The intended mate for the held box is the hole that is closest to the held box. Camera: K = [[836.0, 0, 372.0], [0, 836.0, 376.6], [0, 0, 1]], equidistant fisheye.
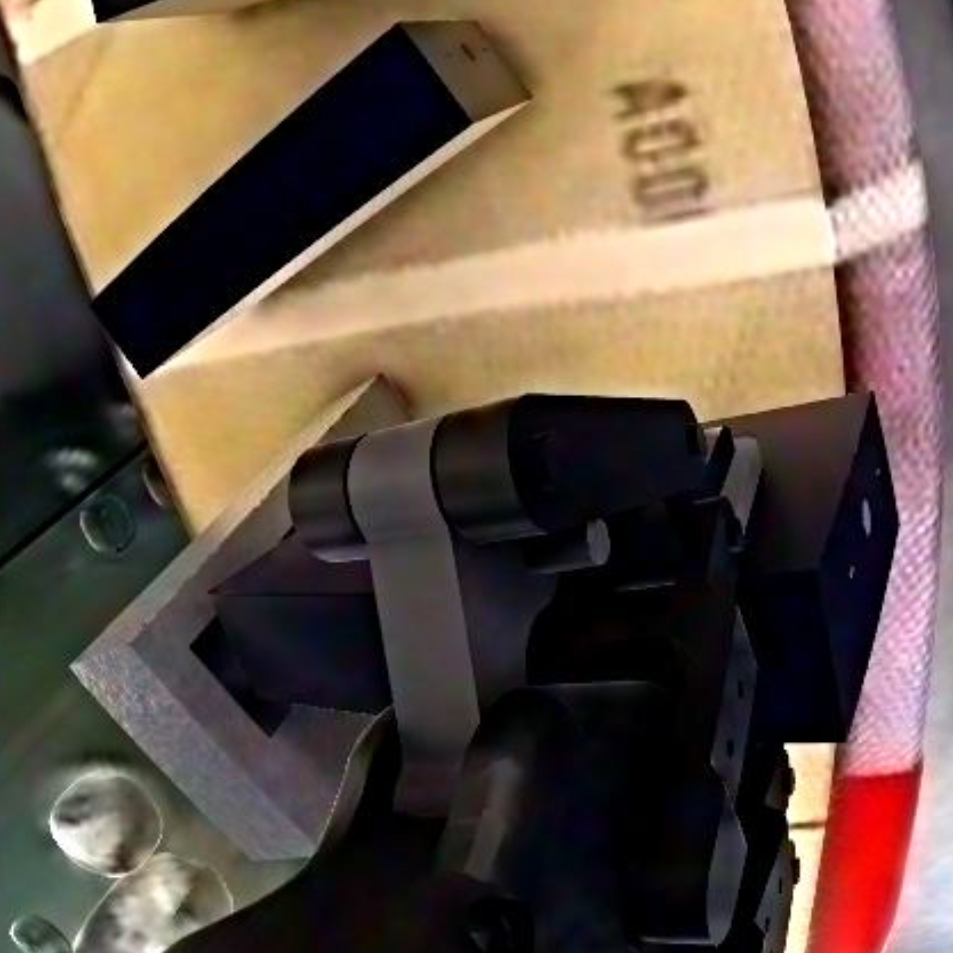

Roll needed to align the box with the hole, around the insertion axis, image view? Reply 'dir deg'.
ccw 9
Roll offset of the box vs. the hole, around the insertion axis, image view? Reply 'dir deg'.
cw 9
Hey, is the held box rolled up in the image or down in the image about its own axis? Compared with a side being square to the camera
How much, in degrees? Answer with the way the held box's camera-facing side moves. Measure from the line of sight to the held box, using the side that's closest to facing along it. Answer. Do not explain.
down, 29 degrees
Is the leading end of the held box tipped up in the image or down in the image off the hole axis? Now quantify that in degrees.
up, 15 degrees
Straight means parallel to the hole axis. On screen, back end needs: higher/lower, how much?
Higher, 15°
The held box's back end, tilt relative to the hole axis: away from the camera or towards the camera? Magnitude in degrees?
towards, 8 degrees
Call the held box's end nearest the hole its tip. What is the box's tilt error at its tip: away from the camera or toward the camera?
The tip is off by 8° away from the camera.
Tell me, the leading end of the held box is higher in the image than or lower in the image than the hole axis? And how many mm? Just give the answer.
higher, 5 mm
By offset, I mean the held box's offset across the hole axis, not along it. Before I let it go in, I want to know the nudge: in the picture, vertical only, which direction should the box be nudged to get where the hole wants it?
Down
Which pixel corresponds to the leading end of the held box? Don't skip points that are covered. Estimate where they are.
(322, 579)
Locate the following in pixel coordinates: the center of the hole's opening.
(293, 610)
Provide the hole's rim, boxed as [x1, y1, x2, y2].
[188, 500, 376, 739]
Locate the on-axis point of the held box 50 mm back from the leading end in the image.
(453, 575)
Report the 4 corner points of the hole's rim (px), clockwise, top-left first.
(314, 500), (376, 580), (270, 739), (188, 646)
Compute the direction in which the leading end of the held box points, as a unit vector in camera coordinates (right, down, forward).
[-0.71, 0.19, 0.68]
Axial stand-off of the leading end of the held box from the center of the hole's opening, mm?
15 mm
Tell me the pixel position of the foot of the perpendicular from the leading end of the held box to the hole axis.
(327, 597)
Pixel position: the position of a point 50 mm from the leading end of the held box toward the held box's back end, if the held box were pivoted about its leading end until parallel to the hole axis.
(452, 521)
